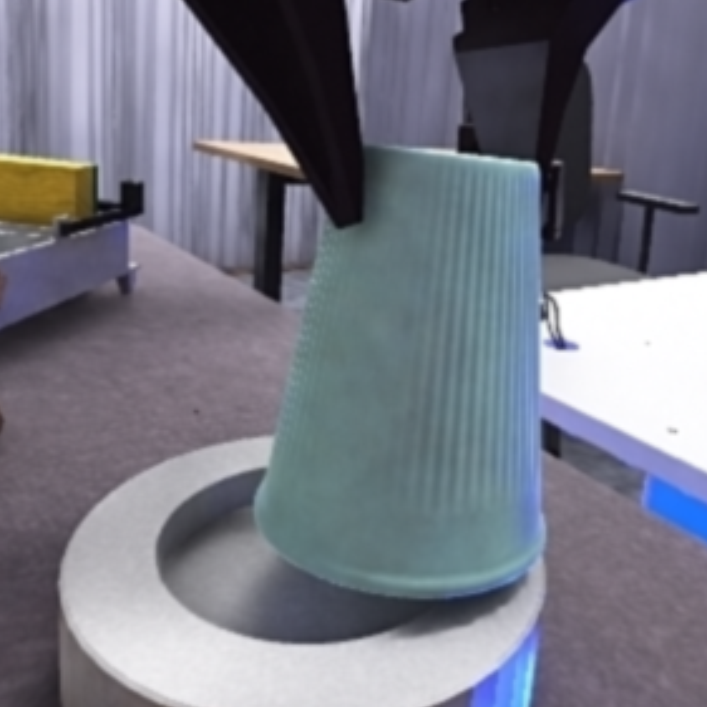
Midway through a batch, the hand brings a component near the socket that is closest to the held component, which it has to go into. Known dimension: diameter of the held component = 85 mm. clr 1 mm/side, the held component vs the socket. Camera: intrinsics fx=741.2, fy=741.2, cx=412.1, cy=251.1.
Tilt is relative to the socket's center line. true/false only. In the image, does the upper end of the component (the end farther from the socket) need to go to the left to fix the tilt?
true

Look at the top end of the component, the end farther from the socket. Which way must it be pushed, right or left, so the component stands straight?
Left

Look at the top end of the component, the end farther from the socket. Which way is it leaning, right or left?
Right

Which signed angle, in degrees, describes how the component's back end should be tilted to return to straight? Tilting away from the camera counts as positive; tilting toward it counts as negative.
-4.3°

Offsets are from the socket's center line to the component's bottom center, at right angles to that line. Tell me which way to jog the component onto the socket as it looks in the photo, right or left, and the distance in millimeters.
Left, 24.6 millimeters

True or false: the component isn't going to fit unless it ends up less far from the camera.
True

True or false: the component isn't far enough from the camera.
False
